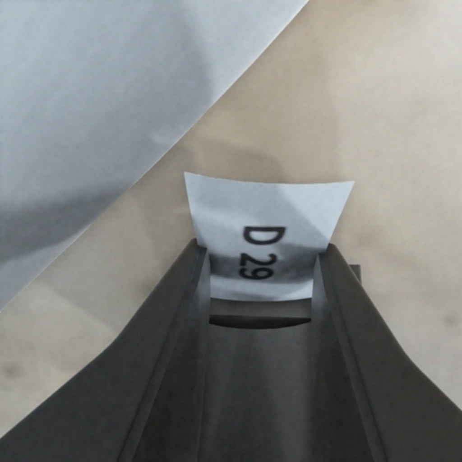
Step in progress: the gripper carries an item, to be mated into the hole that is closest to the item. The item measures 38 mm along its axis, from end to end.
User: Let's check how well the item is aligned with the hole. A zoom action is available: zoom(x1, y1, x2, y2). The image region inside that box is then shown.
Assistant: zoom(140, 140, 360, 360)
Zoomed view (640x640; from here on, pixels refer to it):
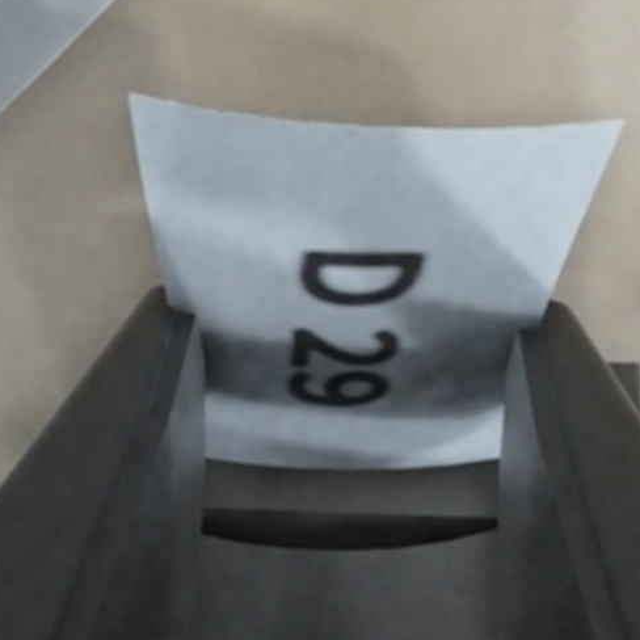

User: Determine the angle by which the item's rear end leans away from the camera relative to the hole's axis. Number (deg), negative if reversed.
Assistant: -1

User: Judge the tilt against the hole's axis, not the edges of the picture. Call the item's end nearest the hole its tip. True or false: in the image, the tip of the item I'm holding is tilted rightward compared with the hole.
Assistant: False

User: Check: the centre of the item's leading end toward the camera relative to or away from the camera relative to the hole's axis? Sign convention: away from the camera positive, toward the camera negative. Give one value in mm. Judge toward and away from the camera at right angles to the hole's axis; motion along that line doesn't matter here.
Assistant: 4

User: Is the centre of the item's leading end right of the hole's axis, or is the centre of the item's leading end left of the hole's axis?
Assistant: right

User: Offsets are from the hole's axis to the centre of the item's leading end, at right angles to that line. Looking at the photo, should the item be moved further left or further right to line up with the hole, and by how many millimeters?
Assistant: Further left, 1 mm

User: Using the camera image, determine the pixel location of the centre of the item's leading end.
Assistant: (346, 464)

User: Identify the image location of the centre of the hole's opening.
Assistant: (338, 531)

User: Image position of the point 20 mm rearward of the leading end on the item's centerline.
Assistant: (362, 318)

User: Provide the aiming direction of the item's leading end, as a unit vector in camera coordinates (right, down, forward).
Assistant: [0.01, 0.47, 0.88]

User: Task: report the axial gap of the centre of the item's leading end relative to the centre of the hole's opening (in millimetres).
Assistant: 2

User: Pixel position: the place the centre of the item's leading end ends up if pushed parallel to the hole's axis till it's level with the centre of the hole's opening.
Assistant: (347, 474)
